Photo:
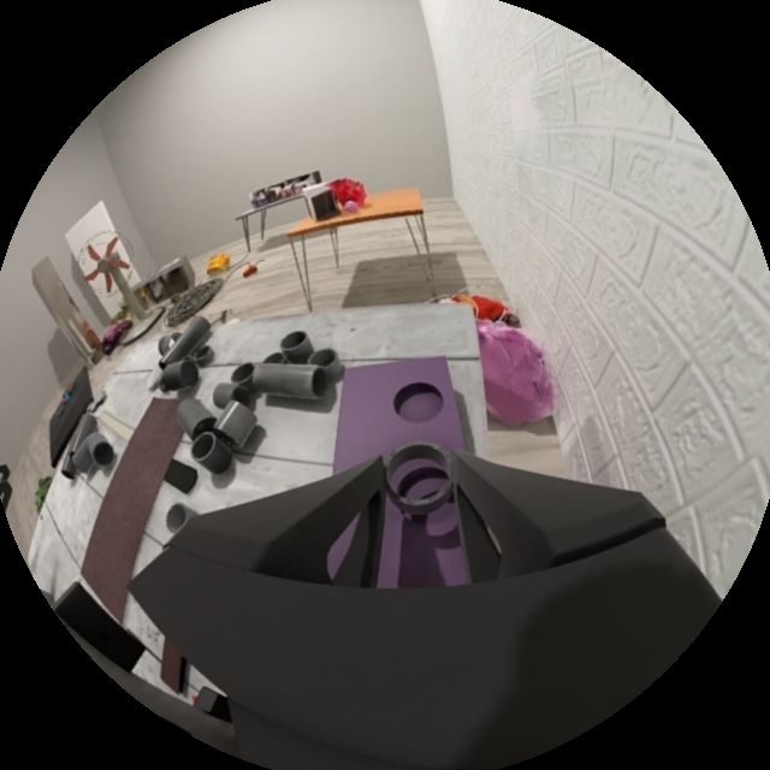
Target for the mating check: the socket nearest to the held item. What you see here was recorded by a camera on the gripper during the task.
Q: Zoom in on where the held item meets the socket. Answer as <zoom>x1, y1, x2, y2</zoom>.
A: <zoom>370, 410, 500, 540</zoom>
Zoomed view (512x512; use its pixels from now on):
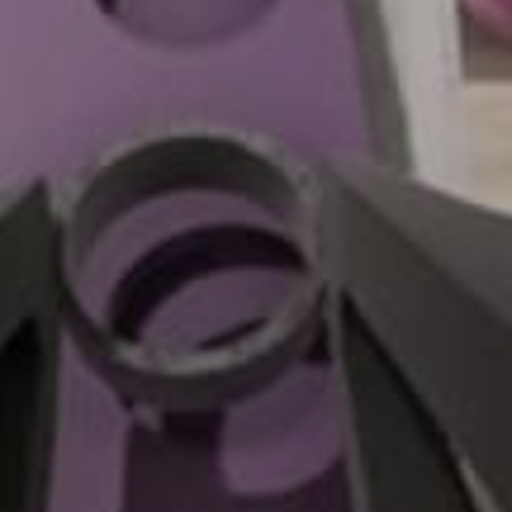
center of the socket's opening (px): [221, 332]
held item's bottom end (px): [193, 287]
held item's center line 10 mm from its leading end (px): [187, 243]
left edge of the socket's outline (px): [101, 349]
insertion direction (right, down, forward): [0.17, 0.66, 0.73]
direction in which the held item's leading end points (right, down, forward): [0.16, 0.71, 0.68]
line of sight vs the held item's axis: 25°
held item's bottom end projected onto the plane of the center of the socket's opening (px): [201, 332]

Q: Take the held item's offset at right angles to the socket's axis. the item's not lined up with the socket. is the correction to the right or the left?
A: to the right

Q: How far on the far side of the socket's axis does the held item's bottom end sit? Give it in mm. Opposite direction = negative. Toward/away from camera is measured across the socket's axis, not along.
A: 0.3
